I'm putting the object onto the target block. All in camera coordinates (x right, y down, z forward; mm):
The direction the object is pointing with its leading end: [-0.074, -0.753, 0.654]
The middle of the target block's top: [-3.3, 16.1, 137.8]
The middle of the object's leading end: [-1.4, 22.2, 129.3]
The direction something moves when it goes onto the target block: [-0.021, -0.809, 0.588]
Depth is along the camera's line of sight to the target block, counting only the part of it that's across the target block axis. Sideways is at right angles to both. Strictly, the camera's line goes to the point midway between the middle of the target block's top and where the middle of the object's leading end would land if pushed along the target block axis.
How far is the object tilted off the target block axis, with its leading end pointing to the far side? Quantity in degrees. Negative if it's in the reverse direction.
5
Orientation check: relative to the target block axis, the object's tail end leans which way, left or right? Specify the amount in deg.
right, 3°
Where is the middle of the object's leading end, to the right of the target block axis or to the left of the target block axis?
right
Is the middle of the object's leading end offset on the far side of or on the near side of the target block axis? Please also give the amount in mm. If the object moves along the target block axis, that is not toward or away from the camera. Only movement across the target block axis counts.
near side, 3 mm
